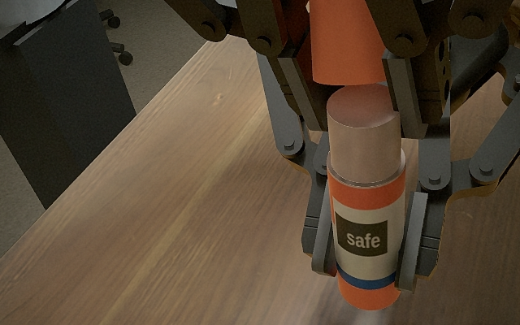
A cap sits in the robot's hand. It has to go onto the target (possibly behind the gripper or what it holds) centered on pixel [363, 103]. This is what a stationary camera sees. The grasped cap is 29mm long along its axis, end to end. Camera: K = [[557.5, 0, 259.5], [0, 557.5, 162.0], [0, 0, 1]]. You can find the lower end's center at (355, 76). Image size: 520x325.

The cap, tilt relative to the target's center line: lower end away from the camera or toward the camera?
toward

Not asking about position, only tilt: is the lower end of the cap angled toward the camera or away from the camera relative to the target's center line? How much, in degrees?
23.4° toward

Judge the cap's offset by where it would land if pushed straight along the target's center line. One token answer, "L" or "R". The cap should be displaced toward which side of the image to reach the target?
R

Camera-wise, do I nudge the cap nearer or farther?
nearer

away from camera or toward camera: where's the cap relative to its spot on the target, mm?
away from camera, 6 mm

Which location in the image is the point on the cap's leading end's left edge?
(312, 79)

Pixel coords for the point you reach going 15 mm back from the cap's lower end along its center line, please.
(353, 28)

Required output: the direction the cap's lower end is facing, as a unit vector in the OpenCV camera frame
[0.09, 0.94, 0.32]

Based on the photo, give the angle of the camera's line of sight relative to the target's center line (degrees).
53.1

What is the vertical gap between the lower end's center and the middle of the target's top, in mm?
6

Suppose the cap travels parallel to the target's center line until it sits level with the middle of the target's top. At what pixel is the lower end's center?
(355, 93)

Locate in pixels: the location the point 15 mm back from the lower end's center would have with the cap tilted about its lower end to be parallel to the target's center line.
(353, 35)
